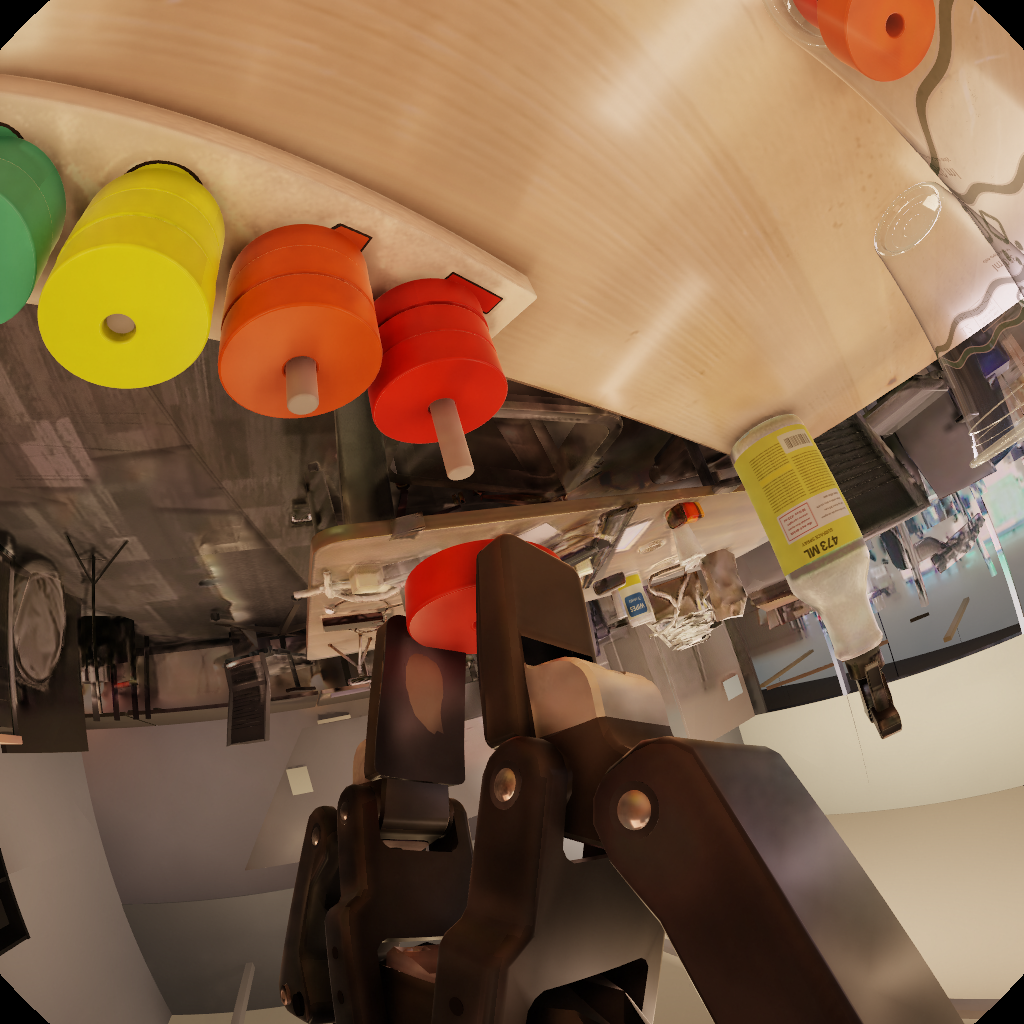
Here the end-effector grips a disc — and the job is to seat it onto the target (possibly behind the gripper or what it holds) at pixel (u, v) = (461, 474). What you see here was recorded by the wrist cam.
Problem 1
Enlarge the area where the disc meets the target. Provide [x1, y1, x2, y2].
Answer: [350, 400, 610, 660]
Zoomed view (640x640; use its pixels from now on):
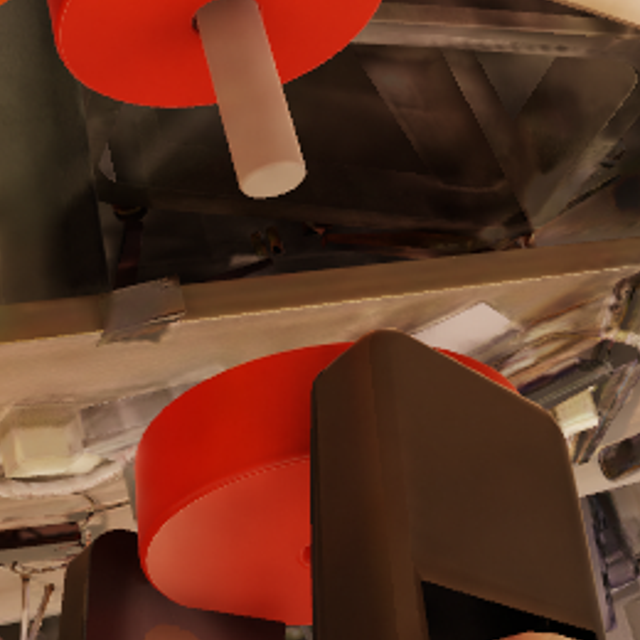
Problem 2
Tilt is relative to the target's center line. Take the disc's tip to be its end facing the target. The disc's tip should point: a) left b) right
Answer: a
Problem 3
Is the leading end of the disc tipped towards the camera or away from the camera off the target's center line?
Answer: away
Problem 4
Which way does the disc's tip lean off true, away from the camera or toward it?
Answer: Away
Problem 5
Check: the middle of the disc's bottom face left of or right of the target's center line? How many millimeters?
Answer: 2 mm left
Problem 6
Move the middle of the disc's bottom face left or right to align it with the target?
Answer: right
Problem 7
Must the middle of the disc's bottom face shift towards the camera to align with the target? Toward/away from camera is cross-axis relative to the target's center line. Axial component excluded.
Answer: yes
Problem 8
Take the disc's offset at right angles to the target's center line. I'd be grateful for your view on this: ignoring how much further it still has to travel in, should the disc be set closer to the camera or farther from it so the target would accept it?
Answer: closer
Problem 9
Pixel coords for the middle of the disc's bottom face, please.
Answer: [332, 451]
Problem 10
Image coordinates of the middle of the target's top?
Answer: [274, 182]
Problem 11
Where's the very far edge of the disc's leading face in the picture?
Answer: [351, 532]
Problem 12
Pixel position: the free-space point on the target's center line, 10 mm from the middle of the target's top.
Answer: [300, 272]
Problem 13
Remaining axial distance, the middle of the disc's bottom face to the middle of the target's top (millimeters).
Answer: 27 mm
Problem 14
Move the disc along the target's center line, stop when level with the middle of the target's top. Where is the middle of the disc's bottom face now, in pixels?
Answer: [259, 195]
